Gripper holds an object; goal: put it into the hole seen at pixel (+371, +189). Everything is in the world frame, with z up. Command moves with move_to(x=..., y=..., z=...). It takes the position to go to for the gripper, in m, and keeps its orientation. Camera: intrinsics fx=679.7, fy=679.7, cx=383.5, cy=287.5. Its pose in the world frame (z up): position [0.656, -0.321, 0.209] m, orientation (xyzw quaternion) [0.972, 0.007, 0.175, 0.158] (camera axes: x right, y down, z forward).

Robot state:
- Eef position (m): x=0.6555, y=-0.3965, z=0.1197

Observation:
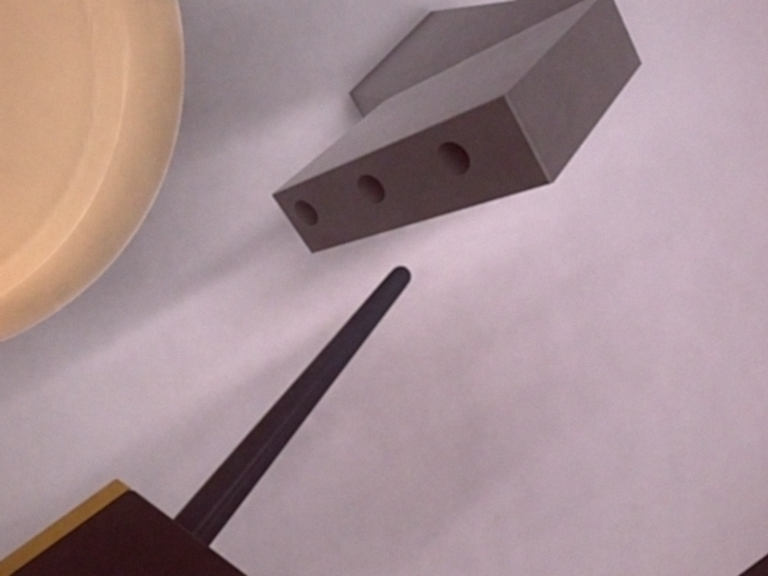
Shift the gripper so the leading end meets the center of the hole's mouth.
move_to(x=0.6467, y=-0.3797, z=0.1199)
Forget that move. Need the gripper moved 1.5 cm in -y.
move_to(x=0.6555, y=-0.4115, z=0.1197)
